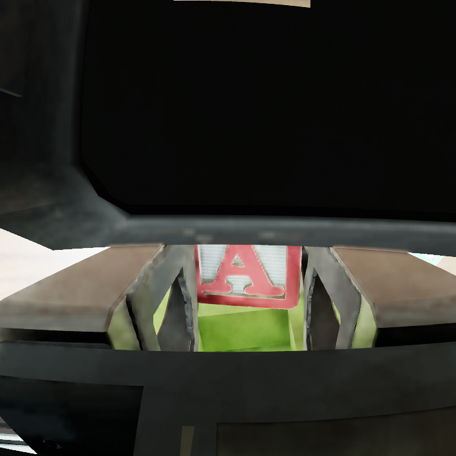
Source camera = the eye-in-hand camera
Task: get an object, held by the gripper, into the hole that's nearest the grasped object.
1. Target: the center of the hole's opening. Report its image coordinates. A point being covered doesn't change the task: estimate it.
[242, 343]

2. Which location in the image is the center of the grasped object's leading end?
[251, 278]

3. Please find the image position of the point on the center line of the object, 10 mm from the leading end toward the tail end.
[250, 248]

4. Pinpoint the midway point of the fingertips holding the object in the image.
[249, 223]

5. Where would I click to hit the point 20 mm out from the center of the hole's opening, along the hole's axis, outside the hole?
[234, 293]

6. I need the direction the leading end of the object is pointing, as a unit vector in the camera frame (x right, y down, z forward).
[-0.01, 0.87, 0.49]

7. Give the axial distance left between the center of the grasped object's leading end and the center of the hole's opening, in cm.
2.39

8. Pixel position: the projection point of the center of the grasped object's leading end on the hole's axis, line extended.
[233, 283]

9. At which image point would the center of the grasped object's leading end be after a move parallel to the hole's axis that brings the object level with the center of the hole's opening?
[258, 338]

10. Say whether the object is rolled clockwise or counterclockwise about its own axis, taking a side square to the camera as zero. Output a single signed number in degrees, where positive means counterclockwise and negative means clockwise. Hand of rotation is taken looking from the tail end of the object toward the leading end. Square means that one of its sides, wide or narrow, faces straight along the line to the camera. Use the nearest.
-8.4

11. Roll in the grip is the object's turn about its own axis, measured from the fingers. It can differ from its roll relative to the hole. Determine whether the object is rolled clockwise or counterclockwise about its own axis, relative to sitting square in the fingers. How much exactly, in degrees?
8.3° clockwise

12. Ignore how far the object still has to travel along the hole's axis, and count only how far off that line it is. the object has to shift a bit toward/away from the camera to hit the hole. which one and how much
toward, 1.4 mm

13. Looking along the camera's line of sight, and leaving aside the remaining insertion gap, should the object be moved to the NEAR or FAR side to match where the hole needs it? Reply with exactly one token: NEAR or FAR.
NEAR

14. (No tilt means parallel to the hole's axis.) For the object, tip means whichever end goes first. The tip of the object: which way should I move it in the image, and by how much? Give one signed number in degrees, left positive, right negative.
-5.2°

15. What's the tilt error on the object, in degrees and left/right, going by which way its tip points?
5.2° left

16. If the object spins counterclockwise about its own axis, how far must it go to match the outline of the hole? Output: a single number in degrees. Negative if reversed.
10.2

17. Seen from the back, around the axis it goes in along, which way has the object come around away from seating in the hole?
Clockwise
